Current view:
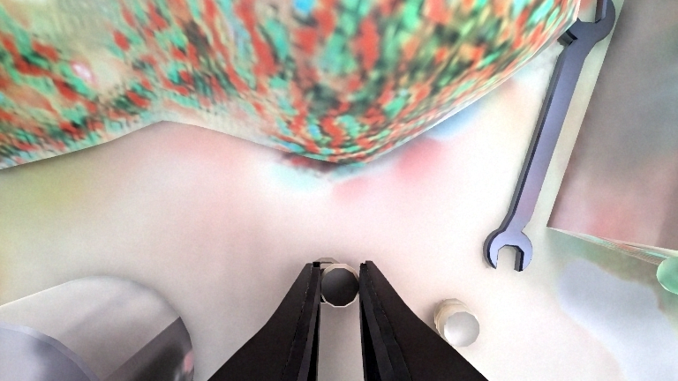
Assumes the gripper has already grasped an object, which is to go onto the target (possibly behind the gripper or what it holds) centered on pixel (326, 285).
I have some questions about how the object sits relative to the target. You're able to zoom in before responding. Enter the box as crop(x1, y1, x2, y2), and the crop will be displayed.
crop(300, 220, 420, 340)
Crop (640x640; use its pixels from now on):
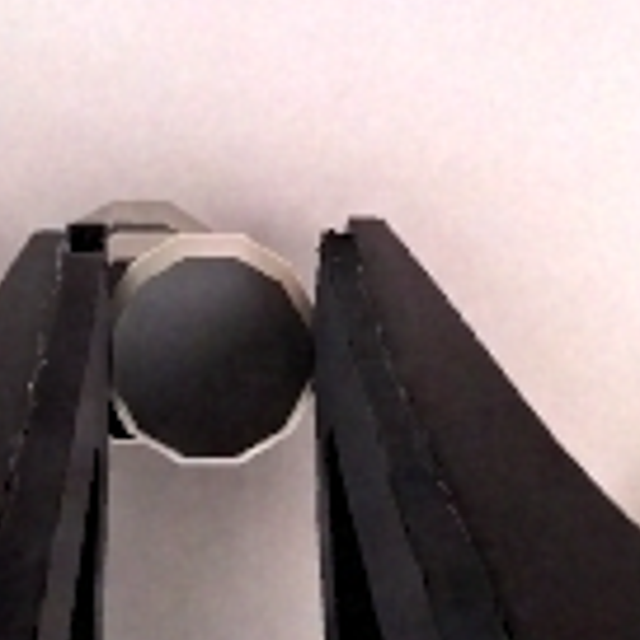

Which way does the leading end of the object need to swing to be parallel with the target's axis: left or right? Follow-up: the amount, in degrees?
0 deg

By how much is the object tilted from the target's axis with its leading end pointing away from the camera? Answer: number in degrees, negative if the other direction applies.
5

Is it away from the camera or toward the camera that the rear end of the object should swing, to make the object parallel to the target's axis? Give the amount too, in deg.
away, 5 deg

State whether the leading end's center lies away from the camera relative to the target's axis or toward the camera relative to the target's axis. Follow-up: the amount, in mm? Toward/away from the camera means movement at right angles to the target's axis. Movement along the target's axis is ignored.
toward, 1.9 mm

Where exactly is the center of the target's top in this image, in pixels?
(142, 348)

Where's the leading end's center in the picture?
(209, 338)

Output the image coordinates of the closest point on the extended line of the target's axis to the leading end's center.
(141, 363)

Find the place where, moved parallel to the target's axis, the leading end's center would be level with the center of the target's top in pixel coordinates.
(208, 324)

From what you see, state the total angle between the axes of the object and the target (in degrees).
5 deg
